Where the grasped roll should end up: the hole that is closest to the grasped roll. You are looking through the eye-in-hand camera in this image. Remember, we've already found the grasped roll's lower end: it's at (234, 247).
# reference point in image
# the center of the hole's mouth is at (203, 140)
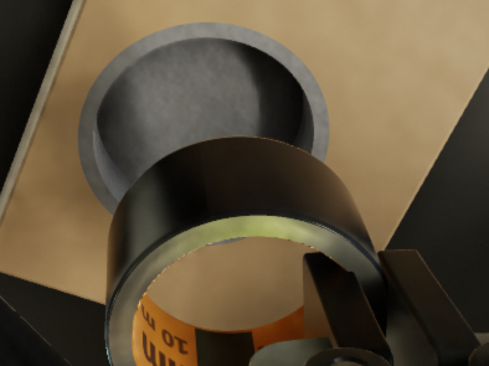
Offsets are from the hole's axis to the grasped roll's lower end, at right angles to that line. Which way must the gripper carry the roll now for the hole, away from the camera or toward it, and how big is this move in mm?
Toward the camera, 2.2 mm.
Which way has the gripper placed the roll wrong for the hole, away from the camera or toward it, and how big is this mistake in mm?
Away from the camera, 2.2 mm.
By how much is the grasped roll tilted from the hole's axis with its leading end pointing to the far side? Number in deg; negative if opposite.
-1
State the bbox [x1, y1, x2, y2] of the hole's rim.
[94, 38, 313, 233]
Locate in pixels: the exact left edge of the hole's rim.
(94, 156)
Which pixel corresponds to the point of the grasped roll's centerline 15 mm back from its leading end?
(241, 296)
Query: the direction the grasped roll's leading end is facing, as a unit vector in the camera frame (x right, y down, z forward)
[0.00, -0.42, 0.91]
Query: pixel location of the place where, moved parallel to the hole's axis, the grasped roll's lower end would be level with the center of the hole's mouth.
(217, 147)
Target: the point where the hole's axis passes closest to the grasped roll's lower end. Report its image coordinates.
(217, 239)
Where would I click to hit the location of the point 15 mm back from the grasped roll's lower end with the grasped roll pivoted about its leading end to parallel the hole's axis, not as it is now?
(241, 295)
